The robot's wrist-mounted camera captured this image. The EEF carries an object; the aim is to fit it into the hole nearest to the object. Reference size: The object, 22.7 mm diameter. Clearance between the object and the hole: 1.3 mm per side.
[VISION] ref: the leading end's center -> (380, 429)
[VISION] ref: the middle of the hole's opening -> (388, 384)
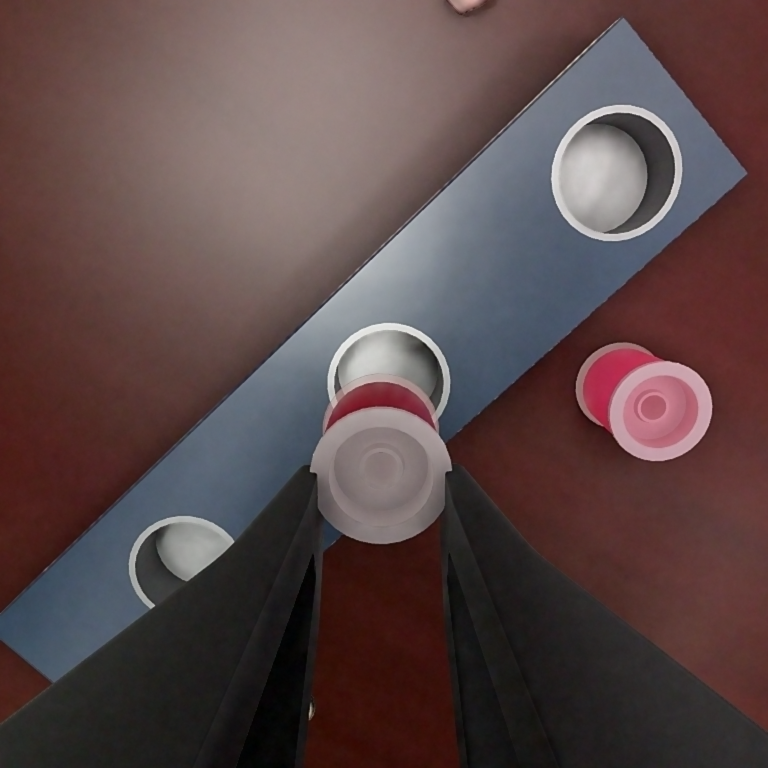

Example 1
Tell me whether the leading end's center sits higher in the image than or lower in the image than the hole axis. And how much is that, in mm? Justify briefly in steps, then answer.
Leading end at (380, 429), hole at (388, 384)
Gap along the axis ≈ 25.2 mm
Pushed straight in, it lands at (380, 398)
Its miss has a component of 14.7 px down in the image
Scale that way ≈ 4.2 px/mm
Offset = 14.7 / 4.2 = 3.5 mm
Answer: Lower, 3.5 mm

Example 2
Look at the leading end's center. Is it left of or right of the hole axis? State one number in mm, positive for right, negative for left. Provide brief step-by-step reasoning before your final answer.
Leading end at (380, 429), hole at (388, 384)
Gap along the axis ≈ 25.2 mm
Pushed straight in, it lands at (380, 398)
Its miss has a component of 8.3 px left
Scale that way ≈ 4.31 px/mm
Offset = 8.3 / 4.31 = 1.9 mm
Answer: -1.9
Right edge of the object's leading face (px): (438, 428)
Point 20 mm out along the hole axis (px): (390, 405)
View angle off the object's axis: 16°
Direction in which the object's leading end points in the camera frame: [-0.01, -0.22, 0.98]
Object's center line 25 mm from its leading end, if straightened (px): (381, 472)
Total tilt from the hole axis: 0°
